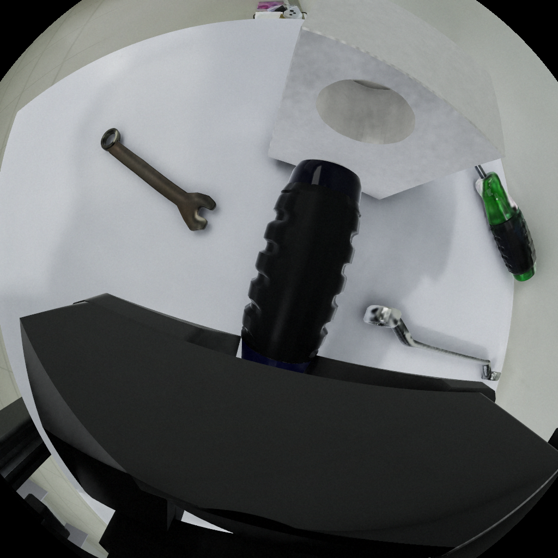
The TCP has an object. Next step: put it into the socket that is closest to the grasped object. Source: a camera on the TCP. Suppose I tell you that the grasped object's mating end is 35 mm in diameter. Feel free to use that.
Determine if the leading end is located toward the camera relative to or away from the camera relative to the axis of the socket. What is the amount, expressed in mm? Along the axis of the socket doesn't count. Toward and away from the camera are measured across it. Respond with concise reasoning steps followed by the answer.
Leading end at (330, 167), socket at (365, 115)
Gap along the axis ≈ 22.0 mm
Pushed straight in, it lands at (342, 125)
Its miss has a component of 15.1 px away from the camera
Scale that way ≈ 1.42 px/mm
Offset = 15.1 / 1.42 = 10.6 mm
=> 10.6 mm away

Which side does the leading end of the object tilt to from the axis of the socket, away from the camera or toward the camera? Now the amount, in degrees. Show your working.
If it were straight, the object would be seen about 64° from end-on
It's seen about 69° from end-on
Its rear end leans 69 - 64 = 5° away from the camera, so its leading end points toward the camera
=> 5° toward

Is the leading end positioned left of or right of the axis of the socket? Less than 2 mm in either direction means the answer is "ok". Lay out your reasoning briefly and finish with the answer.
Leading end at (330, 167), socket at (365, 115)
Gap along the axis ≈ 22.0 mm
Pushed straight in, it lands at (342, 125)
Its miss has a component of 20.2 px left
Scale that way ≈ 2.5 px/mm
Offset = 20.2 / 2.5 = 8.1 mm
=> Left
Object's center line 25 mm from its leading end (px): (314, 226)
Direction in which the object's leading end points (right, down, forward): [0.28, -0.95, -0.15]
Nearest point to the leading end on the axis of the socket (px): (355, 160)
